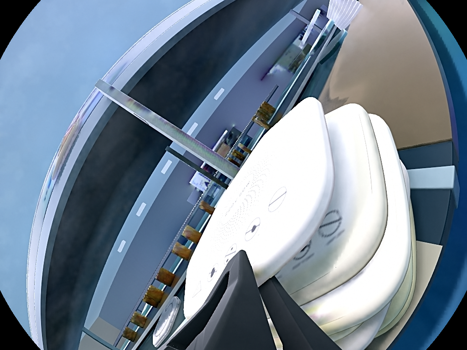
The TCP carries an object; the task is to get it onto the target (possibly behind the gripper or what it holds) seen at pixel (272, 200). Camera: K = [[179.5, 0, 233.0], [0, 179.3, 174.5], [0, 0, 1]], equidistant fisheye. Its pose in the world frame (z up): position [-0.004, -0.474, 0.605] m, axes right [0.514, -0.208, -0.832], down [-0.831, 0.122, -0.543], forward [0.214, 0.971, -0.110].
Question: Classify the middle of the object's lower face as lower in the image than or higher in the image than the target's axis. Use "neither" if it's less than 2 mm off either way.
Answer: Lower

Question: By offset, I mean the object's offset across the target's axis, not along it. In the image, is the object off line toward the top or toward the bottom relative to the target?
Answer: Toward the bottom

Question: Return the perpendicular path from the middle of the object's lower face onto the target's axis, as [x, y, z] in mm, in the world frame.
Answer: [17.5, -12.7, 0.0]

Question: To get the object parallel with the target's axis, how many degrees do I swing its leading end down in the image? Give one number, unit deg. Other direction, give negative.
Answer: +1

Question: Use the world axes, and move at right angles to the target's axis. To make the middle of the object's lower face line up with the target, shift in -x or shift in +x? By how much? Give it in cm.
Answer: +x, 1.75 cm

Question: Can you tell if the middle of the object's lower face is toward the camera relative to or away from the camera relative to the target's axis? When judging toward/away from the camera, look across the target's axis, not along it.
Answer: Away

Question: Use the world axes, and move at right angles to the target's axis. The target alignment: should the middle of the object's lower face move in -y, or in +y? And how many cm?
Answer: Unclear from this view: somewhere between 1.90 cm -y and 0.70 cm -y. A closer look or another angle would help.

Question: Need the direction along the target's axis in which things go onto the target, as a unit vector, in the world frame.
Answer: [0.00, 0.00, -1.00]
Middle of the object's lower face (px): (244, 203)
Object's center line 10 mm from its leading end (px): (237, 198)
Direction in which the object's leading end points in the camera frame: [0.84, 0.52, 0.11]
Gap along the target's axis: 2.19 cm
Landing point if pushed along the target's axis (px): (260, 213)
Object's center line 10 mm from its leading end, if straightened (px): (237, 198)
